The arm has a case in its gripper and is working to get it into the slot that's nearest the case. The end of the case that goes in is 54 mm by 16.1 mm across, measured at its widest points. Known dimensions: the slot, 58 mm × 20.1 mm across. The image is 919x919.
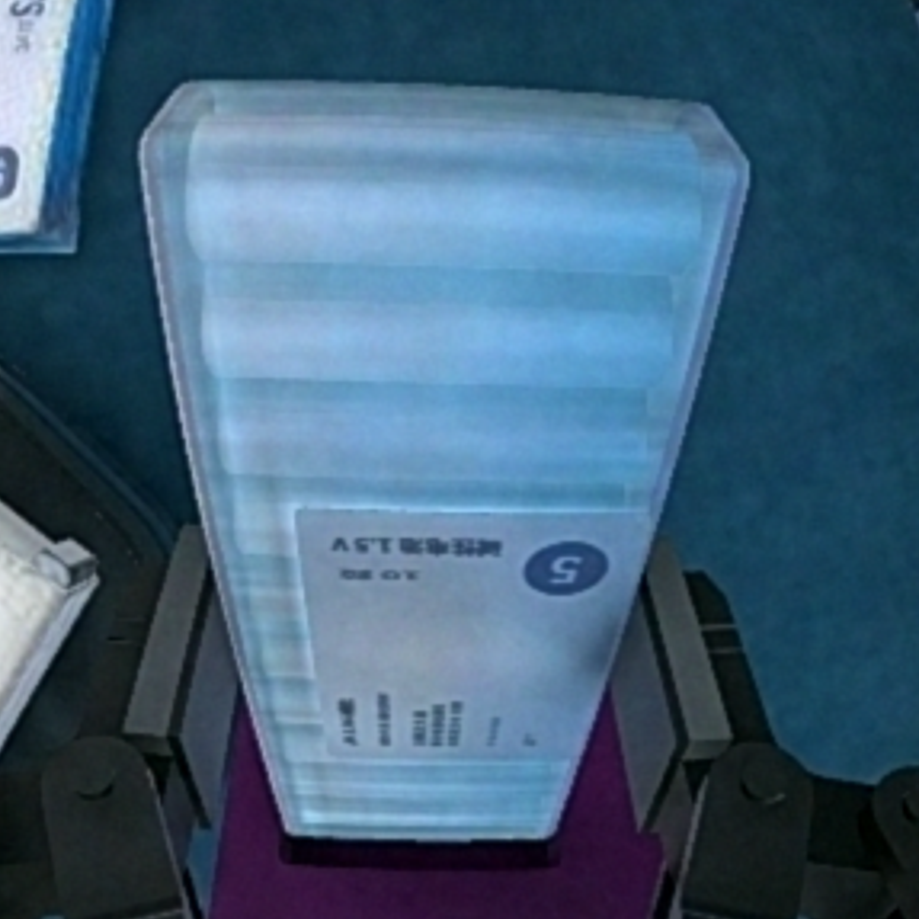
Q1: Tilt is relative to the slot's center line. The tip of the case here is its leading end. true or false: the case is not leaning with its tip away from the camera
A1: false
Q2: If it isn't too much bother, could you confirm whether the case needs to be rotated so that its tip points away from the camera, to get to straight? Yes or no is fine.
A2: No
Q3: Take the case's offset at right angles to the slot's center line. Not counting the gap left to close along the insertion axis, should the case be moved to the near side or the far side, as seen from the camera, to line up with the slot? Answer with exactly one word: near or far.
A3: near
